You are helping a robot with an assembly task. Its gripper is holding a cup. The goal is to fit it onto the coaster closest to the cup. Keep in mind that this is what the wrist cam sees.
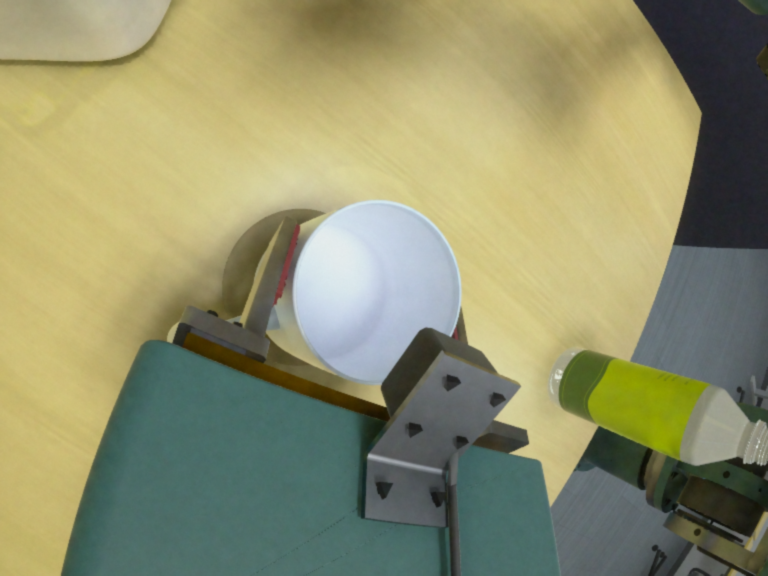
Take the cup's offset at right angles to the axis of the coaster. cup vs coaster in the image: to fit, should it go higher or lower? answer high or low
high
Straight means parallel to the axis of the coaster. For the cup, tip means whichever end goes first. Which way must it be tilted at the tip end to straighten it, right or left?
right
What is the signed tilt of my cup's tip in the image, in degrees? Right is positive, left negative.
-3°
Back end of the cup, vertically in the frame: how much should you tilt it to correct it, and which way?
6°, down
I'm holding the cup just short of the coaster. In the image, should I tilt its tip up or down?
Up
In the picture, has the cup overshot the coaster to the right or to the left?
It has overshot to the right.
